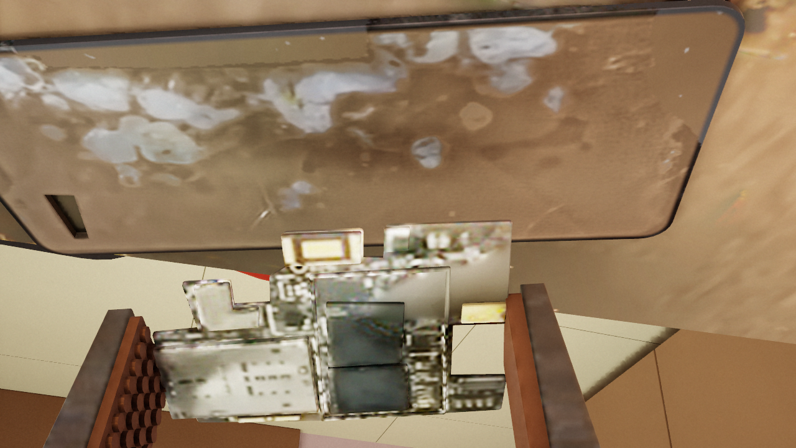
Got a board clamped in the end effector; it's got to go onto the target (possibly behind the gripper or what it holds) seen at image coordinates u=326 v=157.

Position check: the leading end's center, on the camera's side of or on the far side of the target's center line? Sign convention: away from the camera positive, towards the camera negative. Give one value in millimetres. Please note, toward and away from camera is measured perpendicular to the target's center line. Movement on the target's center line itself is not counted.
1

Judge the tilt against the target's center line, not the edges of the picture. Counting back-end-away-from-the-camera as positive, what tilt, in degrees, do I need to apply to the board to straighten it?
19.2 degrees

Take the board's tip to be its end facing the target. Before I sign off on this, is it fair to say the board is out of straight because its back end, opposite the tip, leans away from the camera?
No

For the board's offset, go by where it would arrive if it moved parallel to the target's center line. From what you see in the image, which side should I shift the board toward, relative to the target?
The left

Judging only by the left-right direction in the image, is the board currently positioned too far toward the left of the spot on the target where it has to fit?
No
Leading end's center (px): (329, 328)
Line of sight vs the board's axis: 43.4°
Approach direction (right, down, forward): [0.02, -0.82, 0.57]

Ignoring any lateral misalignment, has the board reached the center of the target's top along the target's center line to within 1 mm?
No
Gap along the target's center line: 41 mm
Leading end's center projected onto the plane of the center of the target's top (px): (343, 160)
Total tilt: 19.2°
